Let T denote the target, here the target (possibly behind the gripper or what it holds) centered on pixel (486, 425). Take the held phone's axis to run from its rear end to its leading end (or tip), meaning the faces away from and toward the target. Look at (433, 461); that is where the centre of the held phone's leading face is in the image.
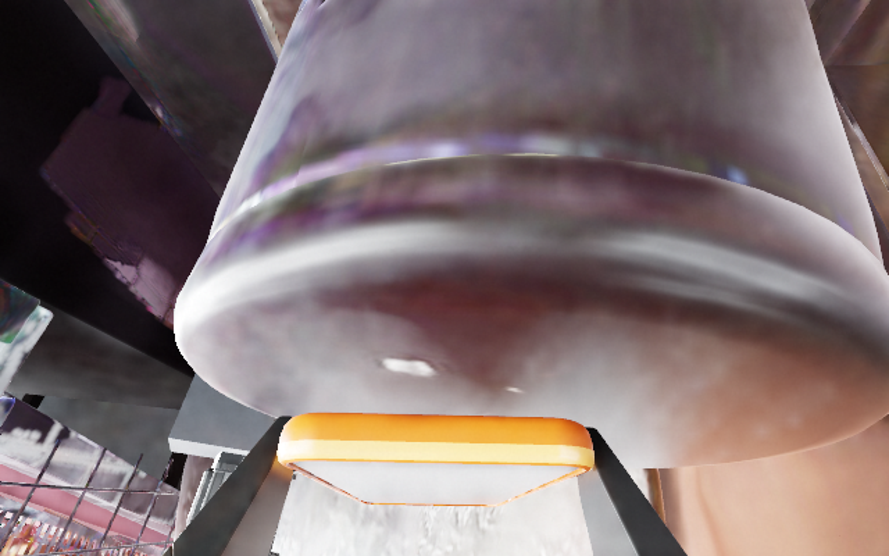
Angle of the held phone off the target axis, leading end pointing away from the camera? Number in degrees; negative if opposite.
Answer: 1.3
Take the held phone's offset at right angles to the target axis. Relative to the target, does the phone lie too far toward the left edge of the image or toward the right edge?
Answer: It lies too far toward the left edge.
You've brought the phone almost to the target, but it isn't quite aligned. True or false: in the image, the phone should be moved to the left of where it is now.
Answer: False
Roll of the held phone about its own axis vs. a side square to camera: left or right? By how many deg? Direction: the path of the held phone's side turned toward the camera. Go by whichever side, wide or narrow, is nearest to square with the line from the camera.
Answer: right, 0.6°
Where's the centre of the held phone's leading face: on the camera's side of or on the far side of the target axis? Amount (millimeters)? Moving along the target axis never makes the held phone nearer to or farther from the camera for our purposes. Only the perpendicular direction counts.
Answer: Unclear from this view: somewhere between 39.0 mm to the camera's side and 25.0 mm to the camera's side. A closer look or another angle would help.
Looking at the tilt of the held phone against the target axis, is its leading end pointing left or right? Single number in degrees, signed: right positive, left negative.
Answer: -5.5
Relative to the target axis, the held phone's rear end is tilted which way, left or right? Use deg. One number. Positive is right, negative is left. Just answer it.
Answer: 5.5
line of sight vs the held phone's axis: 82.0°
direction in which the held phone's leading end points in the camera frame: [0.01, -0.85, 0.53]
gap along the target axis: 21.7 mm
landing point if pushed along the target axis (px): (440, 407)
